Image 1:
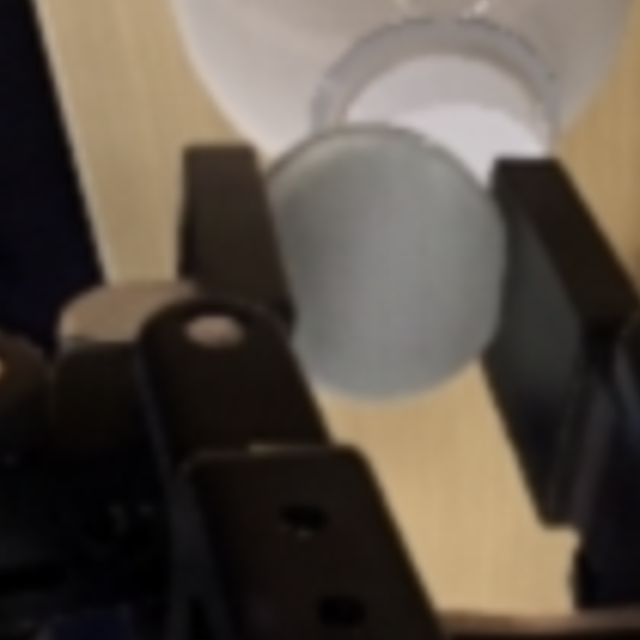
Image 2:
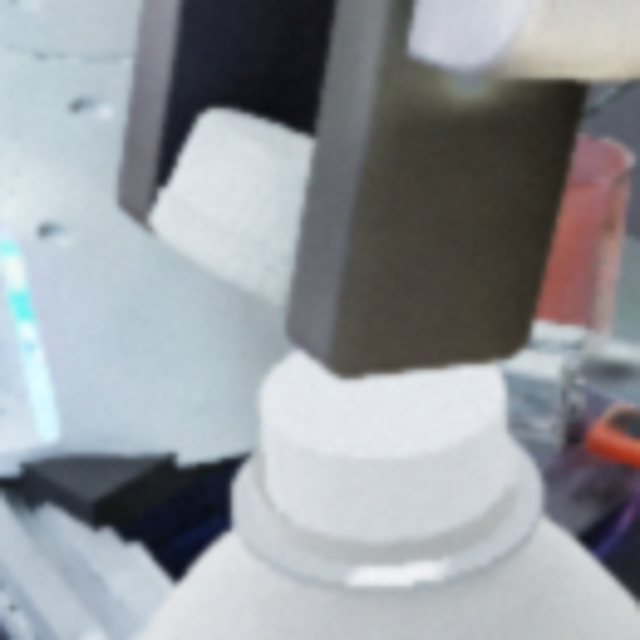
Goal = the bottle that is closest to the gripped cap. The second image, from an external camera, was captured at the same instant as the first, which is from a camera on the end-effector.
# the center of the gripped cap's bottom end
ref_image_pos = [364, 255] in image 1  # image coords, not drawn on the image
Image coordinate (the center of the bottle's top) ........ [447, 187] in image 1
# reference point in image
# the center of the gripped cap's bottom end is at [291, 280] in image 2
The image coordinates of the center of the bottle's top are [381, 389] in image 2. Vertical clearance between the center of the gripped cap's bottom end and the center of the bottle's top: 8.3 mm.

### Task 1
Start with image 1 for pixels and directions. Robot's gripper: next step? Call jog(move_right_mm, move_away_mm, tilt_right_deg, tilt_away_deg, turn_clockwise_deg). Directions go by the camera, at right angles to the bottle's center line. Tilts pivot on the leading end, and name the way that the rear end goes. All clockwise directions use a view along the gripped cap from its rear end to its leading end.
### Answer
jog(9.9, -0.5, -9, 30, 0)
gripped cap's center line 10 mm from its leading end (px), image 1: [380, 271]
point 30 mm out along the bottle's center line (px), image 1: [484, 382]
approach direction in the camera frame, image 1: [0.02, -0.58, 0.81]
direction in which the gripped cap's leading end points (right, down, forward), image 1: [-0.04, -0.08, 1.00]
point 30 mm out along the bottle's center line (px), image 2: [367, 73]
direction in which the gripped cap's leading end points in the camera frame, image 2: [-0.40, 0.89, 0.21]
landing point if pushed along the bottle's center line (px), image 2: [297, 359]
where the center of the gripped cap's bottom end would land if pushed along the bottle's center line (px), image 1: [358, 205]
